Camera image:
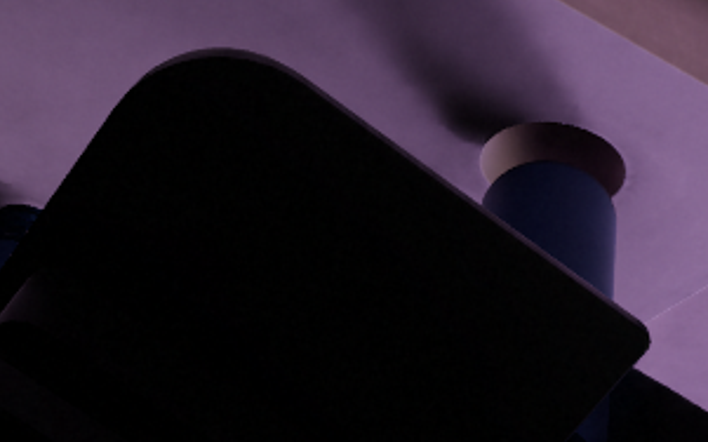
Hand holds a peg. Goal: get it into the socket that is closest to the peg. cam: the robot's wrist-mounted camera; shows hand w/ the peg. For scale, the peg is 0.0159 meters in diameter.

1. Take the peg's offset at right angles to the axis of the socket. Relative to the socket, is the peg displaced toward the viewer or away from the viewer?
Toward the viewer
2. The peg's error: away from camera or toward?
Toward the camera.
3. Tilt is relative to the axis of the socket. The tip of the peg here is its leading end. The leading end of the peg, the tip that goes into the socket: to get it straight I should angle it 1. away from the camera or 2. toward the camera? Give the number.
2
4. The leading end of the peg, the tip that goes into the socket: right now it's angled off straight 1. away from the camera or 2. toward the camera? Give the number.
1
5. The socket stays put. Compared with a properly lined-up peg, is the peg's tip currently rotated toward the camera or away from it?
The tip is rotated 26° away from the camera.
